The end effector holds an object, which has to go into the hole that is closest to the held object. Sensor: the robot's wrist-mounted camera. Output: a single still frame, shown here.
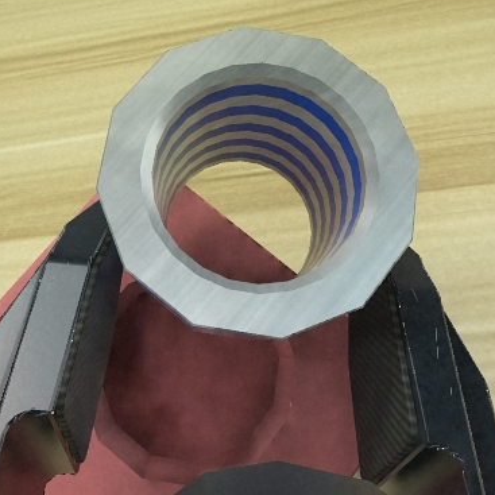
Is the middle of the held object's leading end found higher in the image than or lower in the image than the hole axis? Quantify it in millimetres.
higher, 30.6 mm
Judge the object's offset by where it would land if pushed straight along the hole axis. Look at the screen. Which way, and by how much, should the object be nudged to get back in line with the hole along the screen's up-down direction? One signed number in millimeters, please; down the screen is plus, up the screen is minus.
+30.6 mm
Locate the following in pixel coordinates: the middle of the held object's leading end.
(238, 231)
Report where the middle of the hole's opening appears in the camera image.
(189, 371)
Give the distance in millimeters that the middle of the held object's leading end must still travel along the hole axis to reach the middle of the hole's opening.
Hard to tell from nearly end-on: roughly 1 to 16 mm. A side view would settle it.
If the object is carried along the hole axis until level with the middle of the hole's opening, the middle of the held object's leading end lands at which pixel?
(235, 240)
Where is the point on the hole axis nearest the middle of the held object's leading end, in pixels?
(188, 373)
